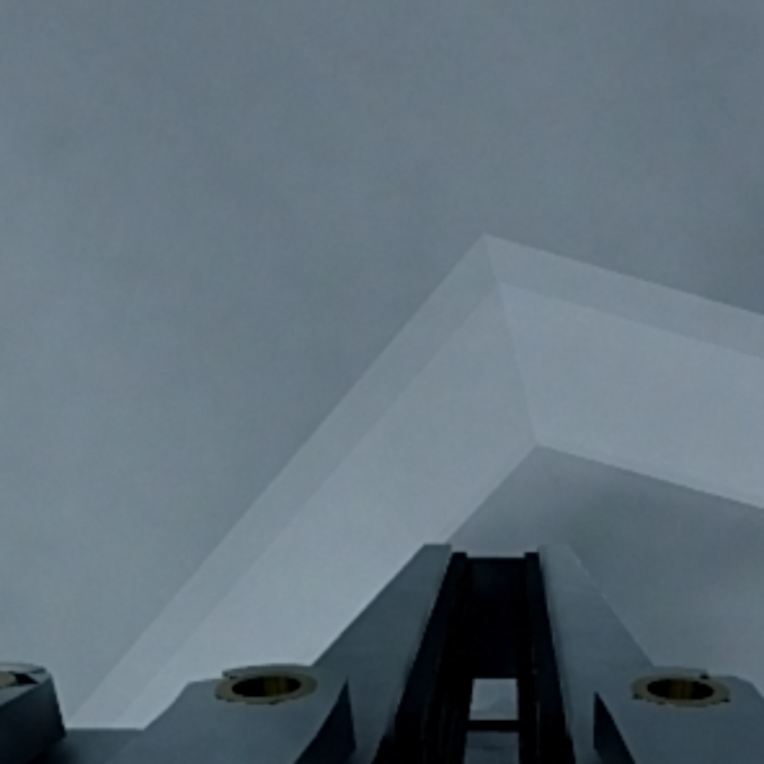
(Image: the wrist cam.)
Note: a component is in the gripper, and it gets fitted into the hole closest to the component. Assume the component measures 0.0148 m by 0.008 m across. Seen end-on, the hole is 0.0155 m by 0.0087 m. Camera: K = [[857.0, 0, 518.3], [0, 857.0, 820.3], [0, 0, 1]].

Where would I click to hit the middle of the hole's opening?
(496,725)
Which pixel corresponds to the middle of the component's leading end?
(496,678)
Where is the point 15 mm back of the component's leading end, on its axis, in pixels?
(496,584)
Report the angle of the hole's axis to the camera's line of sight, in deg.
78°
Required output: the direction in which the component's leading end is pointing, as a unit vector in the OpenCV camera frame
[0.00, 0.99, 0.14]
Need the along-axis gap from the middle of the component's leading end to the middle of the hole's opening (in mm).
7 mm
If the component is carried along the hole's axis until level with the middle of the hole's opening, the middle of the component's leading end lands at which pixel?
(497,721)
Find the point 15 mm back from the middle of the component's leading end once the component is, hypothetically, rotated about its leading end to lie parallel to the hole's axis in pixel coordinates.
(495,583)
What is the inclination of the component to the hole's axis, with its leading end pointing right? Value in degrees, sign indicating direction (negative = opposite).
-1
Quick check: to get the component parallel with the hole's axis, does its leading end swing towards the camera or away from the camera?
Away
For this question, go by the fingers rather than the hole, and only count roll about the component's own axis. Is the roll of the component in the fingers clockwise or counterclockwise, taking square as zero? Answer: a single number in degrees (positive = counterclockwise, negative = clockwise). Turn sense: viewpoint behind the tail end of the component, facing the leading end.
0
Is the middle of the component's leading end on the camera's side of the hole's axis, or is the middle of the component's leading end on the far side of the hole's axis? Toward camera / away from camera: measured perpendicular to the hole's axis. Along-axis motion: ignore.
Far side
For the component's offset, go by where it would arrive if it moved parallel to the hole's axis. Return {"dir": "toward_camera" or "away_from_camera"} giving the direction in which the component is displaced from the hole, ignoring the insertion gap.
{"dir": "away_from_camera"}
